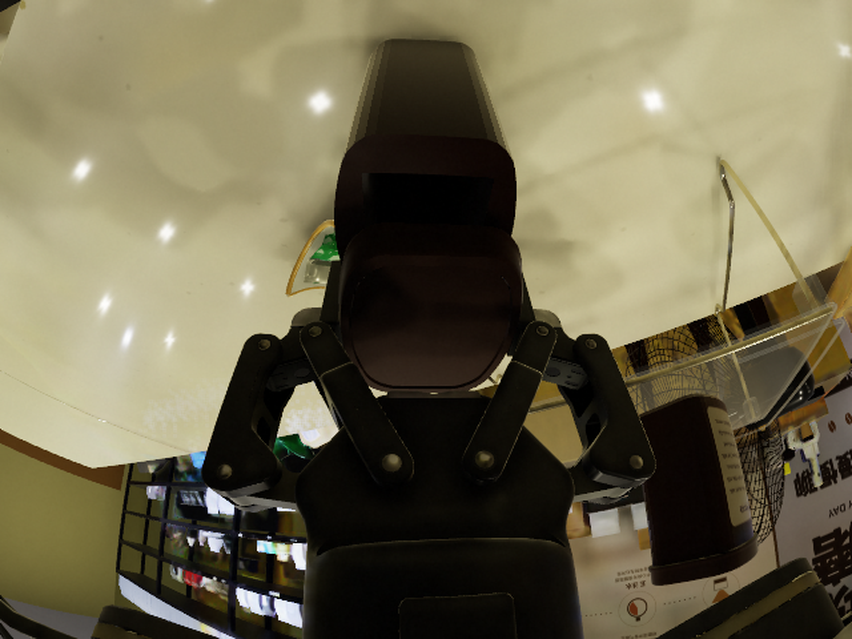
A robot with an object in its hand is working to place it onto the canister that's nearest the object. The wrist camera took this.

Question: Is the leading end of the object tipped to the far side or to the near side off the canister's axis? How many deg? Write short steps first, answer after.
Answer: If it were straight, the object would be seen about 56° from end-on
It's seen about 53° from end-on
Its back end leans 56 - 53 = 3° to the near side, so its leading end points to the far side
=> Far side, 3°
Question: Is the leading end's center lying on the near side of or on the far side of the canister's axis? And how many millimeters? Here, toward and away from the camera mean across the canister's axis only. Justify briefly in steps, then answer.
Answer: Leading end at [427, 315], canister at [423, 242]
Gap along the axis ≈ 13.1 mm
Pushed straight on, it lands at [427, 289]
Its miss has a component of 46.9 px to the far side
Scale that way ≈ 1.63 px/mm
Offset = 46.9 / 1.63 = 28.8 mm
=> Far side, 28.8 mm
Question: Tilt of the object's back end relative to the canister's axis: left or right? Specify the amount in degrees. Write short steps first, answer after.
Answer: Leading end at [427, 315]
10 mm back along its center line: [428, 335]
If it were straight, that would be at [428, 336]
The difference has a component of 0.2 px right
At about 2.54 px/mm, that's 0.2 / 2.54 = 0.1 mm
Its back end leans asin(0.1 / 10) = 1° that way, so its leading end points left
=> Right, 1°
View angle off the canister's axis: 46°
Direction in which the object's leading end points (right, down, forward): [-0.03, -0.81, 0.59]
